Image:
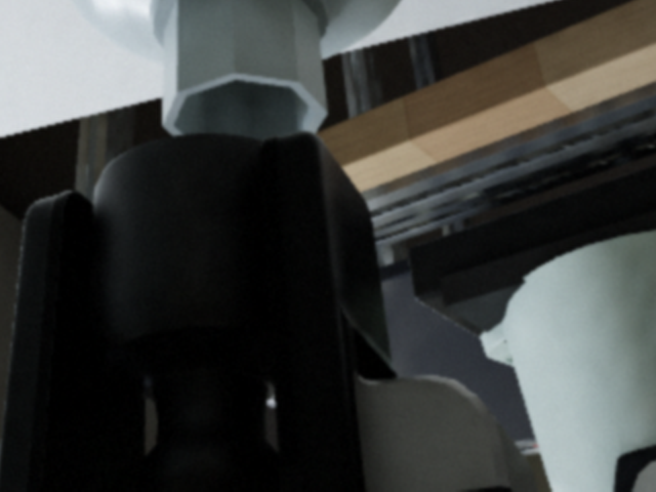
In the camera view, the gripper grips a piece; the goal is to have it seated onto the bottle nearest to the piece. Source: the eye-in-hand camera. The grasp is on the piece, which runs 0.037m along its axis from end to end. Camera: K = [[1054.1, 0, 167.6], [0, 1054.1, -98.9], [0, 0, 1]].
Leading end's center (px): (204, 186)
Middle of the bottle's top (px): (244, 119)
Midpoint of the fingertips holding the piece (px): (199, 199)
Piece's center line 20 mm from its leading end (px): (209, 348)
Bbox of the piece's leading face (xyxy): [95, 128, 314, 236]
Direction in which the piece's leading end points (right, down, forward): [0.00, -0.73, 0.69]
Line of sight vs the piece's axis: 61.7°
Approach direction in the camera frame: [0.01, -0.73, 0.69]
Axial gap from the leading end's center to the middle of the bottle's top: 12.2 mm
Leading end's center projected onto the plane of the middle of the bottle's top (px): (203, 103)
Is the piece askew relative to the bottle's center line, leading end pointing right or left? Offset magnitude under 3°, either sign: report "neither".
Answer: neither
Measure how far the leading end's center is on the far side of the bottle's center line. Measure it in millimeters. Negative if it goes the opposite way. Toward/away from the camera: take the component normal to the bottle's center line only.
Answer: -4.2
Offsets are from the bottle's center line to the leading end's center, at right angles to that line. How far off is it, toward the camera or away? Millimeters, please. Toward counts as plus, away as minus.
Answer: +4.2 mm
